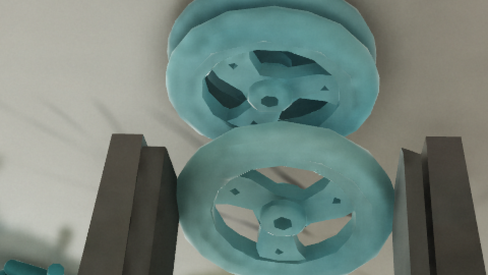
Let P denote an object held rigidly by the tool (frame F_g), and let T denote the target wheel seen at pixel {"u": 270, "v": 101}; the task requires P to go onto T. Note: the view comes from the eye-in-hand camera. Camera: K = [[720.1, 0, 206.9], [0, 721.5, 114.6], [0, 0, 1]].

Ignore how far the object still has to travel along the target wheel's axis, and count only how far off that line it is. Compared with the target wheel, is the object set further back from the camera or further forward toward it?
Further back

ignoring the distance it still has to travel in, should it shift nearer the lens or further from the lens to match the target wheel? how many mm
nearer the lens, 7.3 mm

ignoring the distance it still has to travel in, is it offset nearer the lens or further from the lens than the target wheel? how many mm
further from the lens, 7.3 mm

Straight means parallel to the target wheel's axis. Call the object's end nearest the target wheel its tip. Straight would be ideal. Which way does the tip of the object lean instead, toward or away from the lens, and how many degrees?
Away from the lens, 13°

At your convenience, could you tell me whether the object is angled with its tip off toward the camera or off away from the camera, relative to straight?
Away

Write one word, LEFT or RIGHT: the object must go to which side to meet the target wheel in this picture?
LEFT

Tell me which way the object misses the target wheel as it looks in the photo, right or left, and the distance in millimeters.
Right, 2.6 millimeters
